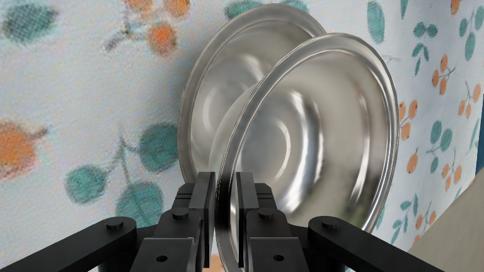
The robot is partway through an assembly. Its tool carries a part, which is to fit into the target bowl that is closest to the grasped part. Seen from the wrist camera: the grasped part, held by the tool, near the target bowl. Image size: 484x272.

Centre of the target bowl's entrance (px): (275, 122)
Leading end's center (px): (262, 154)
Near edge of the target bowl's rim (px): (195, 94)
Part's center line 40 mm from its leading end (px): (319, 174)
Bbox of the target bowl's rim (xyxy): [189, 17, 336, 218]
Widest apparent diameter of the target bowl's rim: 205 px
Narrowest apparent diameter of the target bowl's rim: 142 px
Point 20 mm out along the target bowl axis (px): (301, 129)
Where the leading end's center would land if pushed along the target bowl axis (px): (256, 151)
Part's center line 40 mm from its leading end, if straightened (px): (319, 174)
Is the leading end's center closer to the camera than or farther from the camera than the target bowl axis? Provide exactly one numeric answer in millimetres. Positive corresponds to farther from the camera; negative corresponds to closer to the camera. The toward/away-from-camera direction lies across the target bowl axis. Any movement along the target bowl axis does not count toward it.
-8.2
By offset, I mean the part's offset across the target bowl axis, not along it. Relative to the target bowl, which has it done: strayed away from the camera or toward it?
toward
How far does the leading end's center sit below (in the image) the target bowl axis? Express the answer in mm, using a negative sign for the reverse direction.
+19.5
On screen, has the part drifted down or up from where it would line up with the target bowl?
Down
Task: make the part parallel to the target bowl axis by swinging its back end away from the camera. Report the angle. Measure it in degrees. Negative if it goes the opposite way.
-0.1
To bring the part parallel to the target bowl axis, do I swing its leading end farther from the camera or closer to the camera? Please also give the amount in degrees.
Farther, 0.1°
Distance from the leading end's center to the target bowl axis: 21.2 mm
